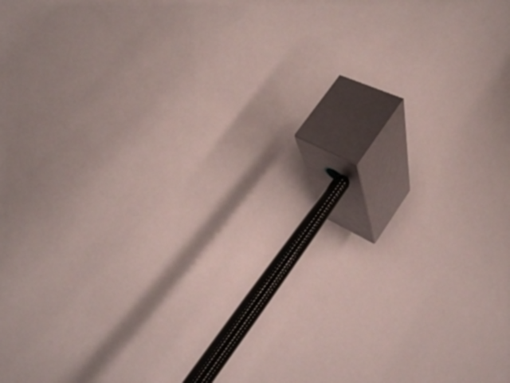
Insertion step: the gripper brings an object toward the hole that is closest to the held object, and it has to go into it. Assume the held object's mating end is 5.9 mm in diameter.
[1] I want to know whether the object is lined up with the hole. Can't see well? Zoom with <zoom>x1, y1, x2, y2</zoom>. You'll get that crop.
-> <zoom>300, 140, 400, 240</zoom>
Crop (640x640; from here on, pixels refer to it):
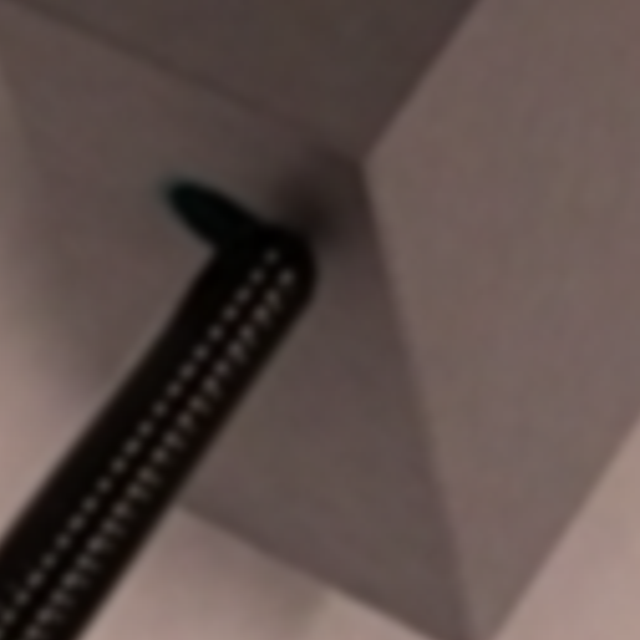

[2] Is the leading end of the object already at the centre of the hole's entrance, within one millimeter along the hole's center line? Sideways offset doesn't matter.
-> yes

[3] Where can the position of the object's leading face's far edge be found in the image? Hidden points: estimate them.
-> x=280, y=254

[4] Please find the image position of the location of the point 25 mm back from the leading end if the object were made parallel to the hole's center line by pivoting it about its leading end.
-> x=14, y=632

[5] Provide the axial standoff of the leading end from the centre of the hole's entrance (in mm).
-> 0 mm

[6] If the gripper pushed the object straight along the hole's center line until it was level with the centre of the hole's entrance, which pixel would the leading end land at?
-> x=293, y=236

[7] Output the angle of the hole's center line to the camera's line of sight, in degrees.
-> 68.9°

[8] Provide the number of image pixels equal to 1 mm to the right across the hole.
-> 19.5

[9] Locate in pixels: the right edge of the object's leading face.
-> x=332, y=265

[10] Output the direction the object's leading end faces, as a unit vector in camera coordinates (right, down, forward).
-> [0.58, -0.74, 0.33]

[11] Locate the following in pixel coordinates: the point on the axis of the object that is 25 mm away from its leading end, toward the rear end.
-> x=17, y=621

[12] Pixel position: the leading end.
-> x=292, y=237

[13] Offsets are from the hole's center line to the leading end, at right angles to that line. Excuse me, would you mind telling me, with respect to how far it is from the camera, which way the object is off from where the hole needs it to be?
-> Too near the camera

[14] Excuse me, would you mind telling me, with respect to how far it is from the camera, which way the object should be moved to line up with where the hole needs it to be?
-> Farther from the camera
